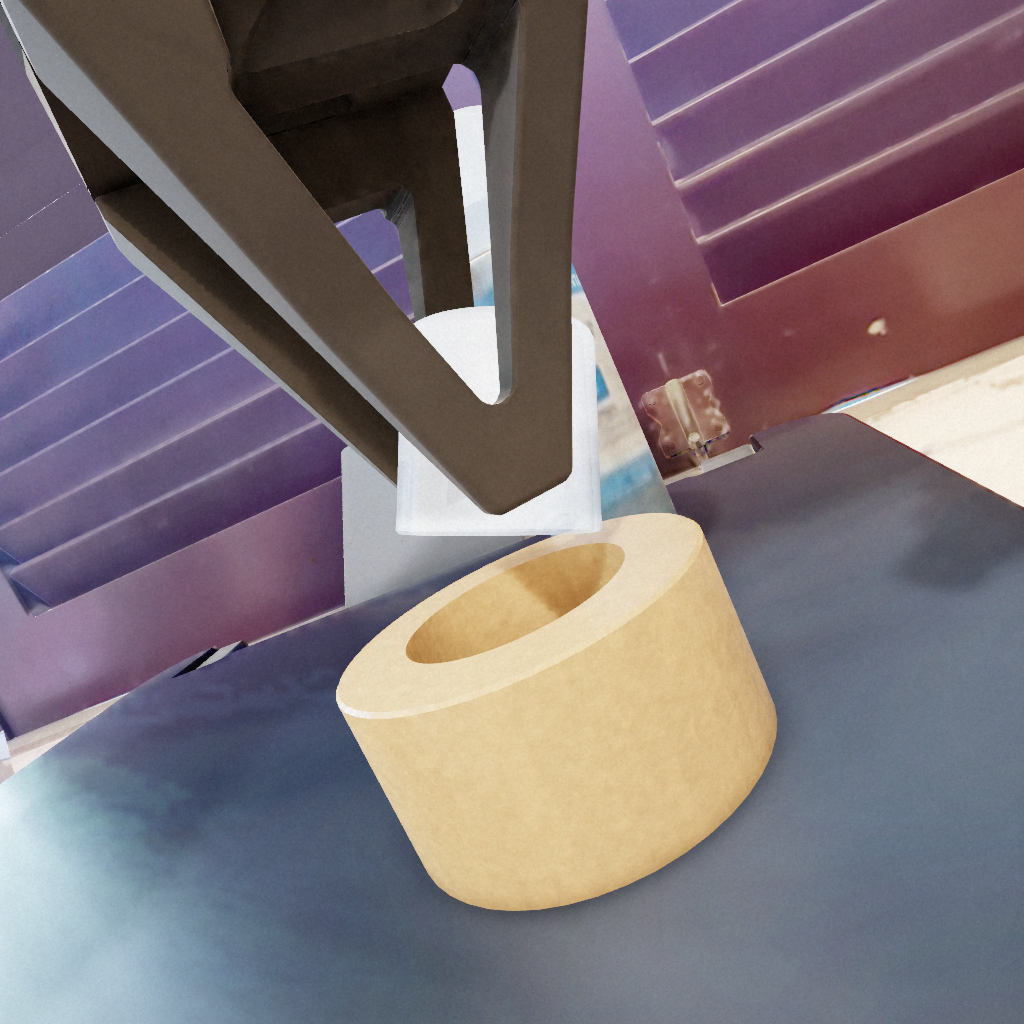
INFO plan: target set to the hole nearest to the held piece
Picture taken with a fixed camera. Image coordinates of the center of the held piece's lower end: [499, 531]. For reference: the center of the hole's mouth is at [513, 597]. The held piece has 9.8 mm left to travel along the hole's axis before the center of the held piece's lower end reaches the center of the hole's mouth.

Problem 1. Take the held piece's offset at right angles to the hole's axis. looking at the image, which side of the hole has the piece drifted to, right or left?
right
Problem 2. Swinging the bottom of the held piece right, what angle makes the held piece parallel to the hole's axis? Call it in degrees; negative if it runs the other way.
24
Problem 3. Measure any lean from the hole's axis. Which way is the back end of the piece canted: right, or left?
It's canted right.
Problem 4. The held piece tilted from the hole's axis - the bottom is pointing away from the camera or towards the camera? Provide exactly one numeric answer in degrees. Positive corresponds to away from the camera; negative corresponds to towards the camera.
-8
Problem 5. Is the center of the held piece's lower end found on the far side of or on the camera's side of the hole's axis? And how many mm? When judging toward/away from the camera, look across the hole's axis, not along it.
6.9 mm to the far side
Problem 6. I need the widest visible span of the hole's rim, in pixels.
241
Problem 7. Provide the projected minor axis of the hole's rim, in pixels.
67
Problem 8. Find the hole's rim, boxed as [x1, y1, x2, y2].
[406, 542, 624, 663]
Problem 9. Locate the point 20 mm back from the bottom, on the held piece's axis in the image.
[498, 416]
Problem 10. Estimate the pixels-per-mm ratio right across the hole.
6.0
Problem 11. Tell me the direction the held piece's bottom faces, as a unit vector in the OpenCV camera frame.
[0.01, 1.00, 0.01]
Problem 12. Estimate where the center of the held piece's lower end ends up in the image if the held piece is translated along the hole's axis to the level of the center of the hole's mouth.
[522, 581]
